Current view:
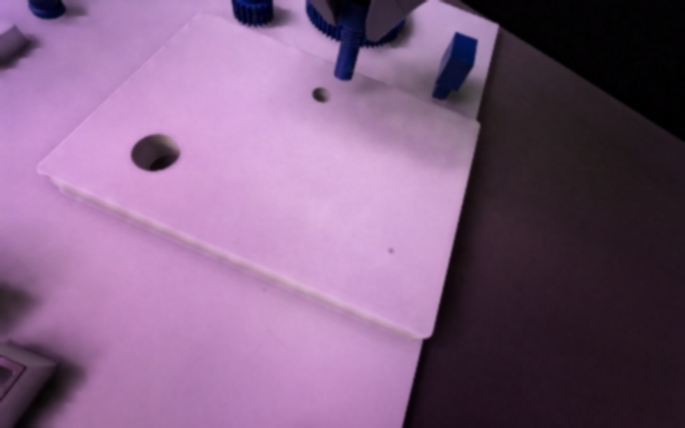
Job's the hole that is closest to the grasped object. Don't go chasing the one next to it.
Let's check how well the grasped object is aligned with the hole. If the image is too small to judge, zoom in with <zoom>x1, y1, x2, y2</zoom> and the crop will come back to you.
<zoom>250, 0, 420, 170</zoom>
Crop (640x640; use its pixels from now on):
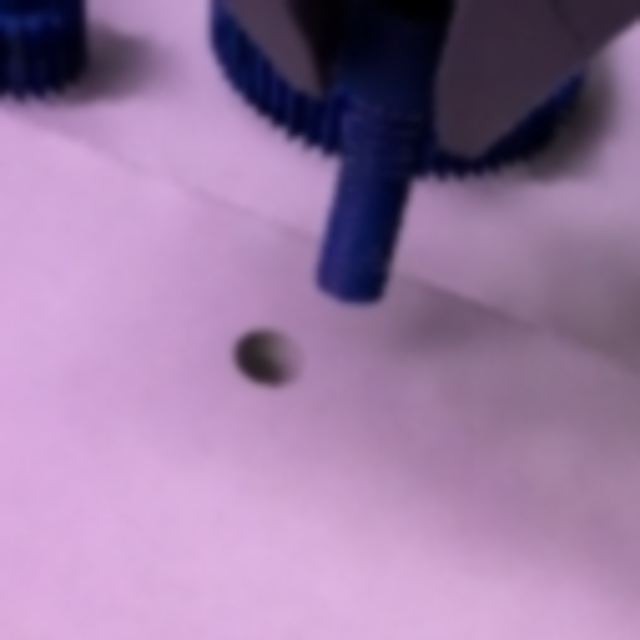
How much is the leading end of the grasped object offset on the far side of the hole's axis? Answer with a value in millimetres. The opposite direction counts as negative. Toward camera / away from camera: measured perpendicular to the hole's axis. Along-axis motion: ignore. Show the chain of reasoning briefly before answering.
Leading end at (349, 286), hole at (271, 356)
Gap along the axis ≈ 11.1 mm
Pushed straight in, it lands at (335, 360)
Its miss has a component of 7.5 px away from the camera
Scale that way ≈ 6.04 px/mm
Offset = 7.5 / 6.04 = 1.2 mm
=> +1.2
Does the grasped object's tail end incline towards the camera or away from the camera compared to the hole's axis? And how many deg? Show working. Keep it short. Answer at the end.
Leading end at (349, 286)
20 mm back along its center line: (394, 94)
If it were straight, that would be at (378, 118)
The difference has a component of 35.5 px away from the camera
At about 6.47 px/mm, that's 35.5 / 6.47 = 5.5 mm
Its tail end leans asin(5.5 / 20) = 16° that way, so its leading end points towards the camera
=> away, 16°
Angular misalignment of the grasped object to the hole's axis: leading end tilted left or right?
left
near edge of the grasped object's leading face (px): (348, 303)
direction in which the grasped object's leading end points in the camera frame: [-0.23, 0.63, 0.75]
